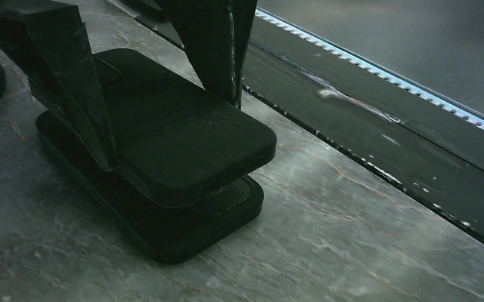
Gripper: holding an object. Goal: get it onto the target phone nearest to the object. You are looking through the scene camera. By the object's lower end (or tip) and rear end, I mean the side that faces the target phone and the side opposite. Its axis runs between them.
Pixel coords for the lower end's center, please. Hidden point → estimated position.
[144, 119]
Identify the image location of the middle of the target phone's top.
[142, 150]
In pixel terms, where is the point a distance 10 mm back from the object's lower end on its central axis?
[142, 103]
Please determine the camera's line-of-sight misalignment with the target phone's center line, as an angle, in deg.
52.6°
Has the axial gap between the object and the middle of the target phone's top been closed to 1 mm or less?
no
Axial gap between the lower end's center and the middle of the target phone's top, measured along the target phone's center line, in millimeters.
24.7 mm
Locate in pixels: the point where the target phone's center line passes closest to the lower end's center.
[141, 116]
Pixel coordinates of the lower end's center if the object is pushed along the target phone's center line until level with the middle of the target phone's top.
[145, 153]
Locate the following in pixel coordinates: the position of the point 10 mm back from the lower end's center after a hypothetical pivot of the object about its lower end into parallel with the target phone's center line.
[143, 104]
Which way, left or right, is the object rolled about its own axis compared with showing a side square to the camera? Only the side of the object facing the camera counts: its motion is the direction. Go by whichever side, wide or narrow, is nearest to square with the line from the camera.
right
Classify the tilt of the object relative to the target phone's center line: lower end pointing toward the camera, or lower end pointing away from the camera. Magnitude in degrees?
toward, 2.9°
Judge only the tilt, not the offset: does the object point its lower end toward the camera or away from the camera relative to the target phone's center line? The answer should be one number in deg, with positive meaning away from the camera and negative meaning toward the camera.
-2.9
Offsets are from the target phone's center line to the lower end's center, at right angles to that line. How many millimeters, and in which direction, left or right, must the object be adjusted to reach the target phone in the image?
1.6 mm, left
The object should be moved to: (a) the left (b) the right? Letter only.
a
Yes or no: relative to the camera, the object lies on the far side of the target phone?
No
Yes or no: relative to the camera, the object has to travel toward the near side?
No
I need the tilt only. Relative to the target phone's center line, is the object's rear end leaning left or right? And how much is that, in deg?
left, 1.7°
